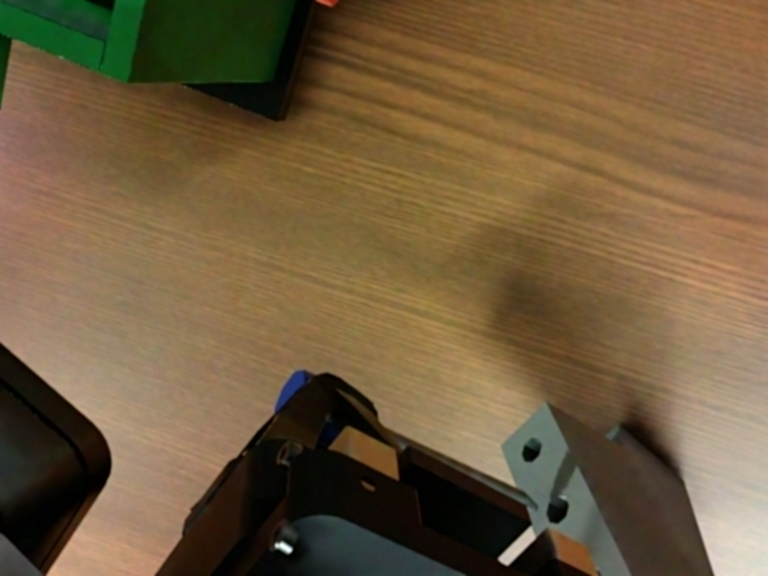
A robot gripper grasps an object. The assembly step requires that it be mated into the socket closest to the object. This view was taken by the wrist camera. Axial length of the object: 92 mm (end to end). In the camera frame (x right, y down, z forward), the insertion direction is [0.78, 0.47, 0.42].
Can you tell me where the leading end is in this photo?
[536, 508]

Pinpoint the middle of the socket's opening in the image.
[557, 509]

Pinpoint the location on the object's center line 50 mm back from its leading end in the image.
[411, 452]

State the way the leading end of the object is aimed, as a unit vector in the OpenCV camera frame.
[0.81, 0.44, 0.38]

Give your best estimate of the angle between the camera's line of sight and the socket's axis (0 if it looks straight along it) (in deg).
47 degrees

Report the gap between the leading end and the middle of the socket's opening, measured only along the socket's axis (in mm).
4.4 mm

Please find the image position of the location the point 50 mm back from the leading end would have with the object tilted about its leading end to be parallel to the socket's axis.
[417, 448]

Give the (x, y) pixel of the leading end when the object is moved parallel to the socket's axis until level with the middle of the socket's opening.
[545, 513]

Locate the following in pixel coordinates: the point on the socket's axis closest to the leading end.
[547, 504]

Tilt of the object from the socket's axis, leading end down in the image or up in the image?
up

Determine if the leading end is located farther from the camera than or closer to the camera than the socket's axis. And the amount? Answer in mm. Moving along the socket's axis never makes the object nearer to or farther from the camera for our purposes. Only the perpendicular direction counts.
farther, 4.1 mm

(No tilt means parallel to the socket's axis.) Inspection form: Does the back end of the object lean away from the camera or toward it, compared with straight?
The back end leans 3° away from the camera.
